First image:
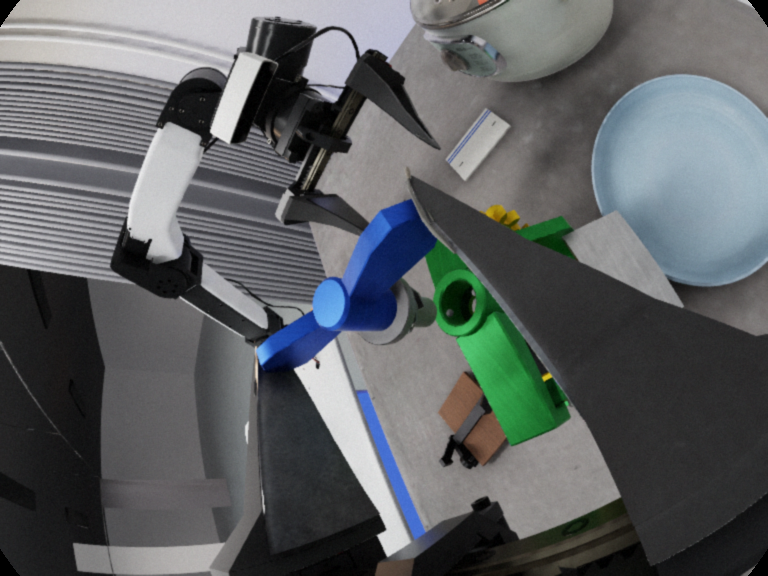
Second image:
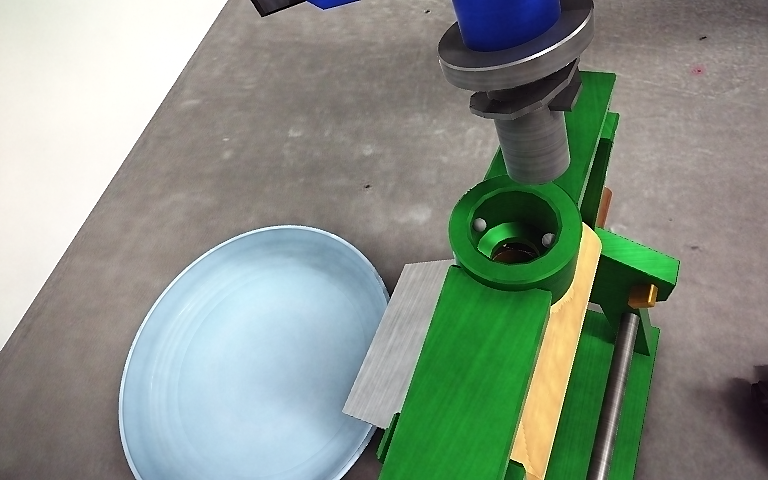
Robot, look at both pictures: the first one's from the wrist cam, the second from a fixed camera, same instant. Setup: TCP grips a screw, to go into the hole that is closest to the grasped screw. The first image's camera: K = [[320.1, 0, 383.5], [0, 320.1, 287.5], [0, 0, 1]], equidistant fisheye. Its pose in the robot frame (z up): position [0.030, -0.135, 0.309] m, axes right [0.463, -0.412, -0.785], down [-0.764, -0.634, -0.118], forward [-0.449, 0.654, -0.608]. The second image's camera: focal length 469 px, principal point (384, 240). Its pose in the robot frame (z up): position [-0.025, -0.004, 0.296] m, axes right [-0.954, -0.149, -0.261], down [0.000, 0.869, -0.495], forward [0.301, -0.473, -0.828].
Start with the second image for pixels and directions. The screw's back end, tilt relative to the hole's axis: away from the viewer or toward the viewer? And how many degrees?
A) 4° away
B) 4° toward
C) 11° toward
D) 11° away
D
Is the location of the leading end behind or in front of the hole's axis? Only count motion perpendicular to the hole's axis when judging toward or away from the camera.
Behind
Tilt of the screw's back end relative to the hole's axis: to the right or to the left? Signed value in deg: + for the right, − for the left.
-8
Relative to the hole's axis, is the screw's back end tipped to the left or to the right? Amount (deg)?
8° left
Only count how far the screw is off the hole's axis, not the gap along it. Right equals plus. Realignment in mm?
-5.5 mm
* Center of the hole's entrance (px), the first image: (456, 302)
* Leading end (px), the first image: (425, 312)
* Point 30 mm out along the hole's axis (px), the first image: (405, 295)
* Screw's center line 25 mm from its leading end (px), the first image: (388, 309)
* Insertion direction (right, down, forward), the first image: [0.78, 0.12, 0.61]
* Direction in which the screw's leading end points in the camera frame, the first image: [0.61, 0.11, 0.78]
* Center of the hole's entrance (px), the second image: (513, 224)
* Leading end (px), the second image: (538, 169)
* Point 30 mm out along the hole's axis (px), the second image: (507, 136)
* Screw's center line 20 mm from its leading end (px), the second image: (521, 82)
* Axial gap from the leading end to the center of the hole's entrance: 17.0 mm
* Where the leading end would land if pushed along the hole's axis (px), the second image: (537, 215)
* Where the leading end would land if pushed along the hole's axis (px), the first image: (452, 315)
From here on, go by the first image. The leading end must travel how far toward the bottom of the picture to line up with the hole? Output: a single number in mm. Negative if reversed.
-5.7
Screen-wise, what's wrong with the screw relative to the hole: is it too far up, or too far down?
It's too far down on the screen.
